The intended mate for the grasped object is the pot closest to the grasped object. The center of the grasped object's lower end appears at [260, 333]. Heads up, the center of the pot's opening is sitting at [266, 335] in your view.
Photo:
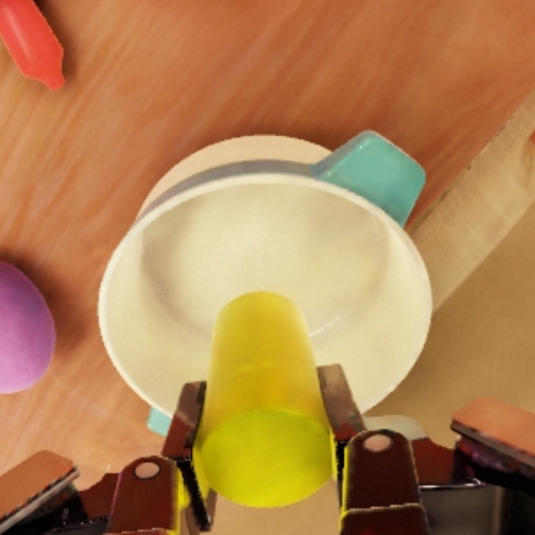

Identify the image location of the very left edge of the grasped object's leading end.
[212, 335]
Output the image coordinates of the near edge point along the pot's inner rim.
[262, 183]
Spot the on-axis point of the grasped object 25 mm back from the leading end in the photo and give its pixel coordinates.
[262, 378]
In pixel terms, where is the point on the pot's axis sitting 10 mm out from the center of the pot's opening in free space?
[266, 353]
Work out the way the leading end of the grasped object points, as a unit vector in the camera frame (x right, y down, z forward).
[0.00, -0.24, 0.97]
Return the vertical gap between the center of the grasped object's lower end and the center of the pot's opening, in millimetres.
21.3
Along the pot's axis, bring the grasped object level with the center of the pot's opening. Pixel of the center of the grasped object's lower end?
[259, 294]
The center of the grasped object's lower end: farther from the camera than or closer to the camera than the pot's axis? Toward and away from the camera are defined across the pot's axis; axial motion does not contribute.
closer
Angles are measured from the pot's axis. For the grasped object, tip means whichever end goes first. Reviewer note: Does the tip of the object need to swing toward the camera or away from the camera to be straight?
The tip needs to swing 11° toward the camera.
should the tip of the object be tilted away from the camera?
no
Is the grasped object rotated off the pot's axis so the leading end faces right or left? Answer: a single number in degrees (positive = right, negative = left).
-1
